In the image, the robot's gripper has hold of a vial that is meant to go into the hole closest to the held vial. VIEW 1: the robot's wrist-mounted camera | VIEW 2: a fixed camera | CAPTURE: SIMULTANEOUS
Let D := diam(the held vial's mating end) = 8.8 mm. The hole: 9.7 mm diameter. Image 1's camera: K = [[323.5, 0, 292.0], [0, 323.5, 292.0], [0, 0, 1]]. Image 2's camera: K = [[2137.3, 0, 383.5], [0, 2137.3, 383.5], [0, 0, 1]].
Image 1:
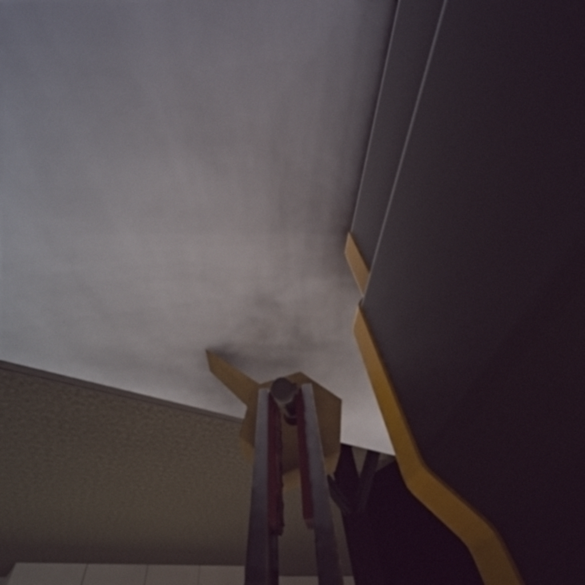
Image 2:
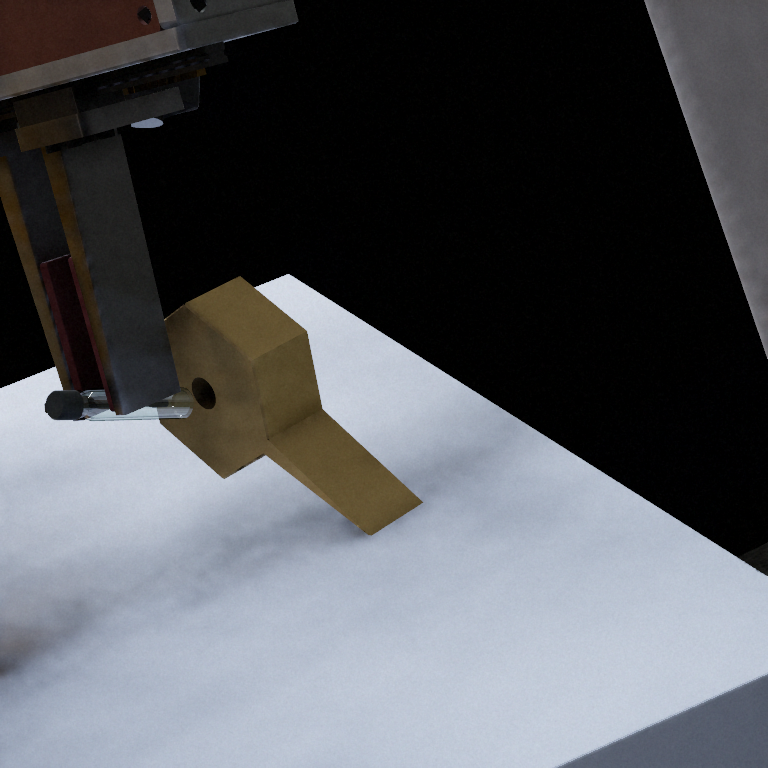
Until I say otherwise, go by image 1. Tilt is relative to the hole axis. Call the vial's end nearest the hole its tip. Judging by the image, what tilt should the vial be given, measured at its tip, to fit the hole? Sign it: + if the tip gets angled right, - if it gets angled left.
-5°

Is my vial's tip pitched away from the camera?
Yes.

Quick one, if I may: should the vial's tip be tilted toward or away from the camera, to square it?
Toward

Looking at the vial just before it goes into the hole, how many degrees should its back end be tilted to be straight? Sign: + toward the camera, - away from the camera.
-23°
